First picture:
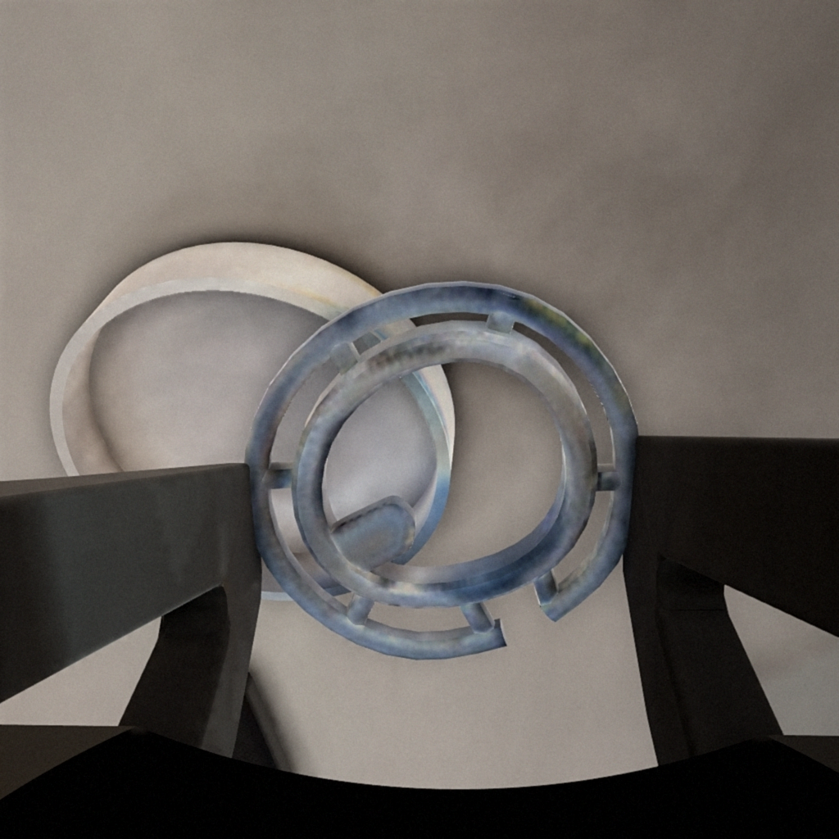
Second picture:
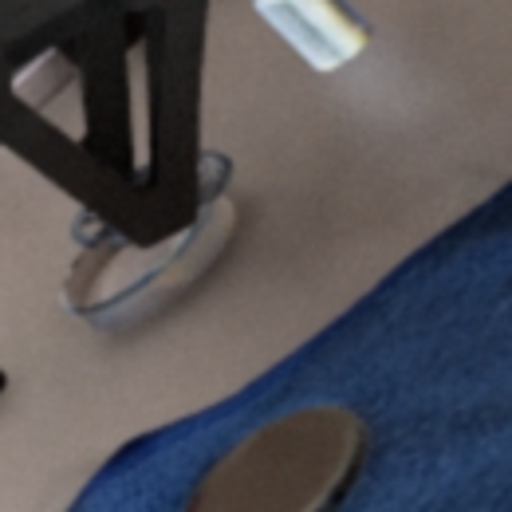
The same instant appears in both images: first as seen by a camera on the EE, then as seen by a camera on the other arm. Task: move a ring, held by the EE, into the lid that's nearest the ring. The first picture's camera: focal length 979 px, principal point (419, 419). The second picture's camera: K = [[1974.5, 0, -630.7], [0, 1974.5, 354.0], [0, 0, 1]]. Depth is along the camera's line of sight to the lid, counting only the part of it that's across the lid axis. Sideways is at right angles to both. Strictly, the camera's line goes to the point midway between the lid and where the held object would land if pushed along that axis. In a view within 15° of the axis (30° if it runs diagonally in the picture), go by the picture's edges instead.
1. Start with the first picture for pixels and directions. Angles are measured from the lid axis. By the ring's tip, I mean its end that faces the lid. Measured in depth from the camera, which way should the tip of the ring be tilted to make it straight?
Toward the camera

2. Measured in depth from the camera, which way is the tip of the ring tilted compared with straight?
Away from the camera

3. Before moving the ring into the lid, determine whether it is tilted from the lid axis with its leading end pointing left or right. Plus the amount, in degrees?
Left, 1°

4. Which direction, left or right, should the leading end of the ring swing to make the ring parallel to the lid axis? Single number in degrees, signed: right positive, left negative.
1

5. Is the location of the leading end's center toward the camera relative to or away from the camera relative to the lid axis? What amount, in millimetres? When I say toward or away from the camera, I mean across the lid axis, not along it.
Toward, 16.4 mm

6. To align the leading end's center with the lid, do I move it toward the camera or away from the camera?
Away
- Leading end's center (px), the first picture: (448, 479)
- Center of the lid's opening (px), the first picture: (248, 458)
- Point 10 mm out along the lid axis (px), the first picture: (224, 515)
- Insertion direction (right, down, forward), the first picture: [0.12, -0.59, 0.80]
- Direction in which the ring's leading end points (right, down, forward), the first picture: [0.03, -0.38, 0.92]
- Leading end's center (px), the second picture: (153, 205)
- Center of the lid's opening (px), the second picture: (133, 243)
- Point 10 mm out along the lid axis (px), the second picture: (107, 217)
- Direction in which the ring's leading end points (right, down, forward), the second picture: [0.56, 0.78, 0.28]
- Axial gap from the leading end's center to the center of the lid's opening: 13.1 mm
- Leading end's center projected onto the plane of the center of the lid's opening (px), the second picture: (189, 241)
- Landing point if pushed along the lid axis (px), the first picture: (460, 402)
